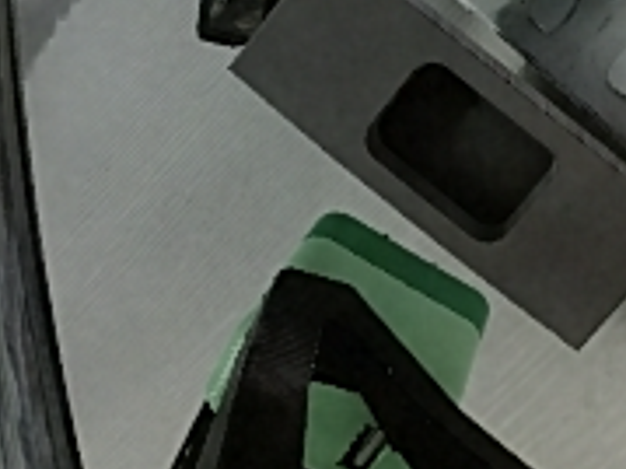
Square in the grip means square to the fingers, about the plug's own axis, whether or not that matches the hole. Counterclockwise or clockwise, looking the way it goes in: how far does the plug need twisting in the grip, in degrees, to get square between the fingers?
clockwise, 2 degrees
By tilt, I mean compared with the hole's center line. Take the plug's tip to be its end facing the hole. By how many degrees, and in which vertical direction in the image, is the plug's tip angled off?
14° up
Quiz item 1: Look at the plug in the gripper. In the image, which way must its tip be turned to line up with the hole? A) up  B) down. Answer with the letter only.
B
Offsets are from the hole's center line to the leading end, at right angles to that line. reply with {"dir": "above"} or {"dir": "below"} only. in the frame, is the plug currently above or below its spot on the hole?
{"dir": "below"}
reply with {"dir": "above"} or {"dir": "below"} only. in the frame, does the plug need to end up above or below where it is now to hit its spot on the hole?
{"dir": "above"}
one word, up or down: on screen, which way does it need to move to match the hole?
up
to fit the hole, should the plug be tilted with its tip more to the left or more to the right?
left
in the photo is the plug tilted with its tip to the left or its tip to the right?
right
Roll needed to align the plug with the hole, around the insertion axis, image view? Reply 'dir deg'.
cw 8
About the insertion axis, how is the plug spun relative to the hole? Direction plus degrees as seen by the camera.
CCW 8°
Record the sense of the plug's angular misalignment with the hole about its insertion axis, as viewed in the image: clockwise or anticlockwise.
anticlockwise
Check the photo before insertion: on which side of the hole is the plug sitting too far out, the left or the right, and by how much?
The left, 9.8 mm
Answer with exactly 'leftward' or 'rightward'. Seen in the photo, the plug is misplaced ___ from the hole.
leftward
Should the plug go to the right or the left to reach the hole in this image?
The right
